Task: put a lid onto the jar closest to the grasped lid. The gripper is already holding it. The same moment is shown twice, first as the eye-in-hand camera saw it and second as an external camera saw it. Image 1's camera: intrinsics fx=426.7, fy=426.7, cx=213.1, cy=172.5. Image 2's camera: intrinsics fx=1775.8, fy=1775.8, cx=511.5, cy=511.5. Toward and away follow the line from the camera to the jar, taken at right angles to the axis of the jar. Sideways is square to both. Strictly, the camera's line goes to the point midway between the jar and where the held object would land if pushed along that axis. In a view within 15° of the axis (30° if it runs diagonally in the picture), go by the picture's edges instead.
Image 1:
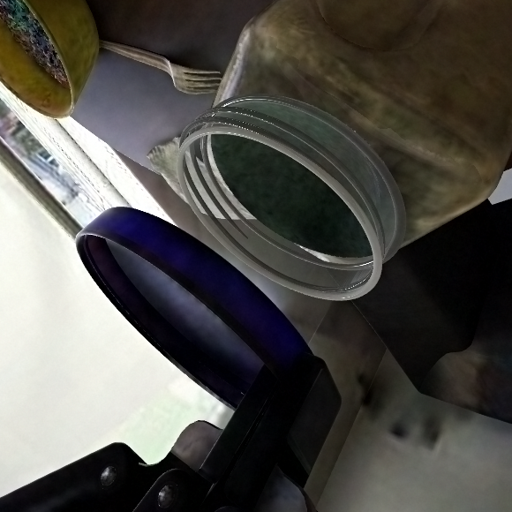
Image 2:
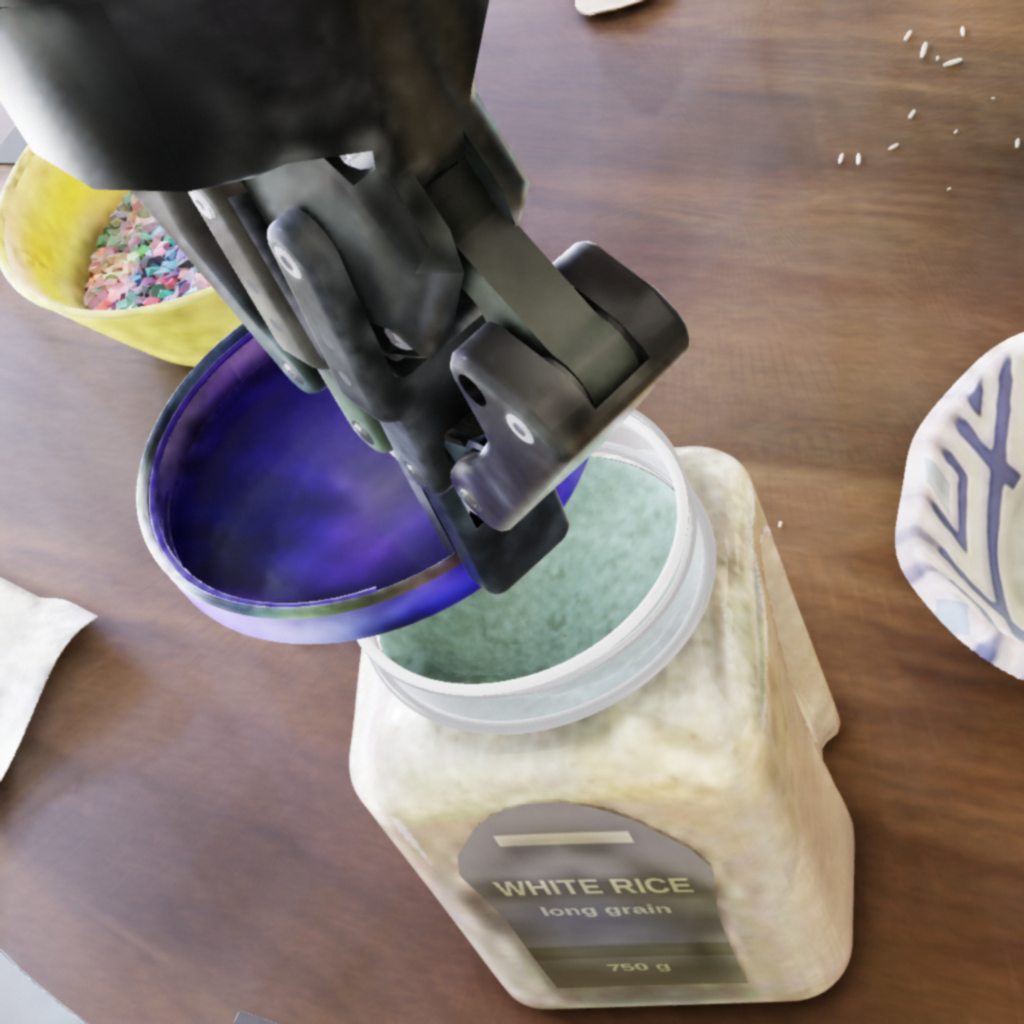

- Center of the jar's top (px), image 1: [265, 223]
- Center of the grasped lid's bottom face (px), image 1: [202, 307]
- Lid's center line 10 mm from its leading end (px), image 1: [184, 329]
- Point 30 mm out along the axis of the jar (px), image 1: [217, 286]
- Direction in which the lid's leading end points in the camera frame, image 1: [0.60, -0.63, 0.50]
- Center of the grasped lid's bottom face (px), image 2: [377, 459]
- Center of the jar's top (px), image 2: [508, 535]
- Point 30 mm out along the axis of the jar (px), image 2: [463, 453]
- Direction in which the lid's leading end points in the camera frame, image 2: [0.32, 0.62, 0.72]
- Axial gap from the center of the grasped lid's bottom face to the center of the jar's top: 33.2 mm
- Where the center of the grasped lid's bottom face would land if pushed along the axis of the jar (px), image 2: [432, 548]
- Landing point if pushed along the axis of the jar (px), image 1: [251, 241]
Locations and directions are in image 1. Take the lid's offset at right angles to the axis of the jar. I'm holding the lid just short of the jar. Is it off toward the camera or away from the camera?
It's off away from the camera.
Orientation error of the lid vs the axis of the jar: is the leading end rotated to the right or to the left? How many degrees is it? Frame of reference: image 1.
Right, 1.0 degrees
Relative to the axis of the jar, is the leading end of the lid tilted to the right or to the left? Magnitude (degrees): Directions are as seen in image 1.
Right, 1.0 degrees
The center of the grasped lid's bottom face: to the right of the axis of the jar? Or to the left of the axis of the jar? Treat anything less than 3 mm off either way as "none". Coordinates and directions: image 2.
Left
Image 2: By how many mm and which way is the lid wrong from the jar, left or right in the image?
16.7 mm left
